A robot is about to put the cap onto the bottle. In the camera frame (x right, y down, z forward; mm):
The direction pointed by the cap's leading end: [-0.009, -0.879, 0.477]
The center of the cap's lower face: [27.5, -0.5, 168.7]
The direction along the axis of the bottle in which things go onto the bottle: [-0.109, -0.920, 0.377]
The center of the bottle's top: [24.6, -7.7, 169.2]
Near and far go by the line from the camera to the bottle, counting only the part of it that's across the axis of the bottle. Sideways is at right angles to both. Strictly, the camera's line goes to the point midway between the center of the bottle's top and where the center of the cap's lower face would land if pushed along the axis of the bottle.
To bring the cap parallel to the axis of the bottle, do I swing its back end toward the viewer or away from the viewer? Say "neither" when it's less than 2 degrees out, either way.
Away
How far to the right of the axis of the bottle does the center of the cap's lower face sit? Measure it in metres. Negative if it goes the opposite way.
0.002
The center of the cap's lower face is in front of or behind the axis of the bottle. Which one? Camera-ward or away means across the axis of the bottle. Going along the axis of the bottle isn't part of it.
Behind
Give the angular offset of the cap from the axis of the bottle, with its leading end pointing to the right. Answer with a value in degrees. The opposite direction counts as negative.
4
